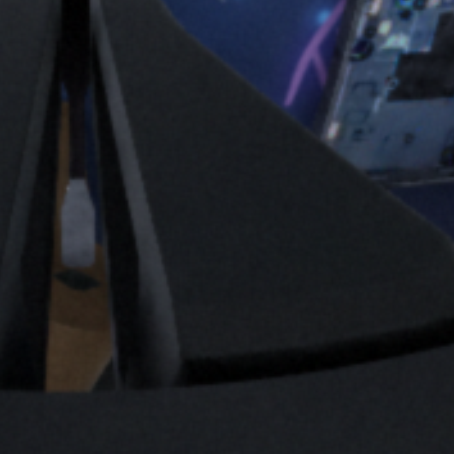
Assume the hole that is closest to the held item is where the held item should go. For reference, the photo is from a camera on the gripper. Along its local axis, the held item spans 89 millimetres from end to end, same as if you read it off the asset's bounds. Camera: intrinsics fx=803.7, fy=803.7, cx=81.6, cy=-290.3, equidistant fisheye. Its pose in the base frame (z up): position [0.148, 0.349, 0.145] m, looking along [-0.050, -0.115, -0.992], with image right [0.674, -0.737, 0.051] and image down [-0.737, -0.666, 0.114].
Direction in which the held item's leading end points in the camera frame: [0.00, 0.98, 0.17]

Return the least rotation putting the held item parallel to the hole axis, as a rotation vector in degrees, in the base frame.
[-1, 3, -19]

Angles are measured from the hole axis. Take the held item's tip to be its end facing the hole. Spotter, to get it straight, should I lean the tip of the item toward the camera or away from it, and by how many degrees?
Toward the camera, 10.1°

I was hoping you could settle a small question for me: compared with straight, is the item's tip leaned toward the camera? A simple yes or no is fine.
No

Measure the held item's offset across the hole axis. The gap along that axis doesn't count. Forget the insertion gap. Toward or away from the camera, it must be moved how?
Toward the camera
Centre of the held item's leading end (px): (78, 266)
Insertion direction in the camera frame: [-0.31, 0.95, 0.09]

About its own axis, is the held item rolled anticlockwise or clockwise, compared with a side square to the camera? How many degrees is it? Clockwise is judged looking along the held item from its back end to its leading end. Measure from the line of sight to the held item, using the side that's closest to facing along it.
Hard to tell from this view: somewhere between 6.0° clockwise and 22.0° anticlockwise. I'd look again from closer, or from another side.
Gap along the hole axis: 1.8 mm
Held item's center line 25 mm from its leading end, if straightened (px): (123, 175)

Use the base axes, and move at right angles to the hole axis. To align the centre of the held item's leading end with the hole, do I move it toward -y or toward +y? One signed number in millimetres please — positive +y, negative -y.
-0.2

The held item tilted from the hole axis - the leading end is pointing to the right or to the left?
Right

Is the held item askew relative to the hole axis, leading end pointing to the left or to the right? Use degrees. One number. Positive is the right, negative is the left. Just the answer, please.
16.1
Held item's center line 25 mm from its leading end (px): (77, 177)
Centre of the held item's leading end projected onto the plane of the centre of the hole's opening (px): (75, 272)
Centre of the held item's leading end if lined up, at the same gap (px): (80, 274)
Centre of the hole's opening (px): (77, 280)
